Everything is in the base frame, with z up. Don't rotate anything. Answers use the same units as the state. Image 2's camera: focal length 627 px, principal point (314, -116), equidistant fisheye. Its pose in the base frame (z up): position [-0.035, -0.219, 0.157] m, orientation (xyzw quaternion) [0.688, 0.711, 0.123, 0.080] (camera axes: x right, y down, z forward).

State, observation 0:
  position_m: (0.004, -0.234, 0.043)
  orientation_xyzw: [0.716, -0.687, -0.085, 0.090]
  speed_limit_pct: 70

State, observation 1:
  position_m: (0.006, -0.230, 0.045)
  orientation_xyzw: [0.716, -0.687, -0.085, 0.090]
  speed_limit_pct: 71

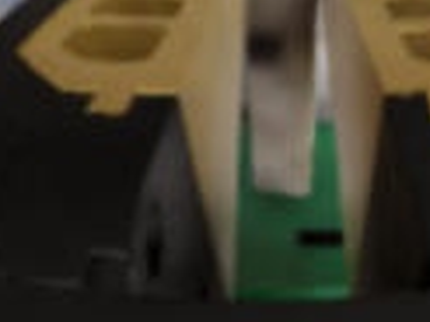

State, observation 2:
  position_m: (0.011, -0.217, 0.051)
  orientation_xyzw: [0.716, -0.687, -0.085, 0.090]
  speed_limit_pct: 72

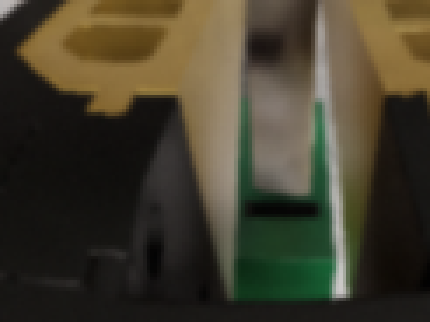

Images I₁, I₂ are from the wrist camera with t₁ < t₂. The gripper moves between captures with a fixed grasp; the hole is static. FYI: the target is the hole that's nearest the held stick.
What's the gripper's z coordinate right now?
0.051
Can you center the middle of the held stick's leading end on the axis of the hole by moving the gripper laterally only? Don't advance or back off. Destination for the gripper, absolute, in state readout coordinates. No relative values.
(0.011, -0.217, 0.055)
